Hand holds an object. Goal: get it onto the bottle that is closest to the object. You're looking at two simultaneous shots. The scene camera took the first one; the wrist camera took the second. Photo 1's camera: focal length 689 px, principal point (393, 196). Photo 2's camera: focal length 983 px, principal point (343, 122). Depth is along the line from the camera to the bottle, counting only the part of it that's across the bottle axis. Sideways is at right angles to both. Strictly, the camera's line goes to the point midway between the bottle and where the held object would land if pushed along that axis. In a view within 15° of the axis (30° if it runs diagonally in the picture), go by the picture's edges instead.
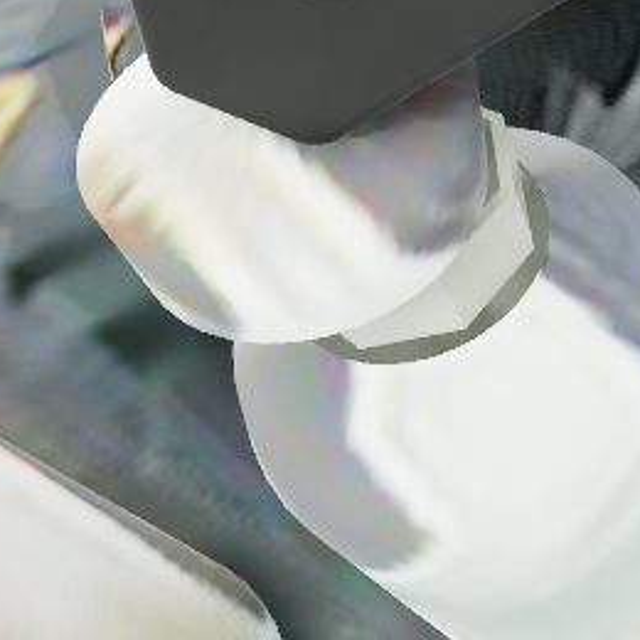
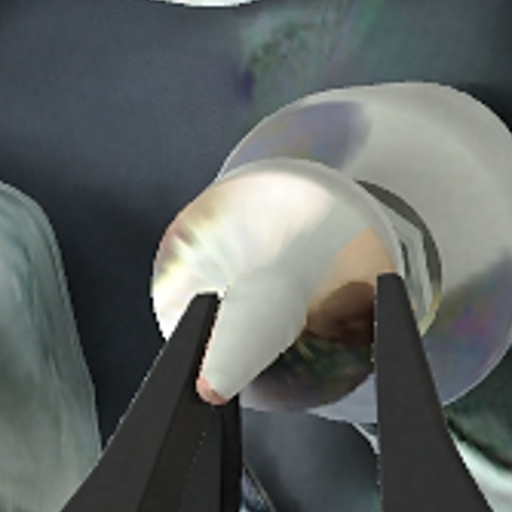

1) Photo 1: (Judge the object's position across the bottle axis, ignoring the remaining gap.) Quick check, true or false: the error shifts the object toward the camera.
True

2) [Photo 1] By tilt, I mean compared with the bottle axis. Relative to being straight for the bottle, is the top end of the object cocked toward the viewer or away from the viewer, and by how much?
Toward the viewer, 5°

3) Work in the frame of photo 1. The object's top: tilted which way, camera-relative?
Toward the camera.

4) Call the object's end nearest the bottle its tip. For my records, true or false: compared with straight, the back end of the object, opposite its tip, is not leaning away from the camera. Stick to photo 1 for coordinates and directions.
True

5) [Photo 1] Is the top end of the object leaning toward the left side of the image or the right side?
Right side

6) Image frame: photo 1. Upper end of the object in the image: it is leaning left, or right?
right

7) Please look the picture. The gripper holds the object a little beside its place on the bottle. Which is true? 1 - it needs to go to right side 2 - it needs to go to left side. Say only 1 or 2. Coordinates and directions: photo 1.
1

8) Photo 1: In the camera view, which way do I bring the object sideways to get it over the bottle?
To the right
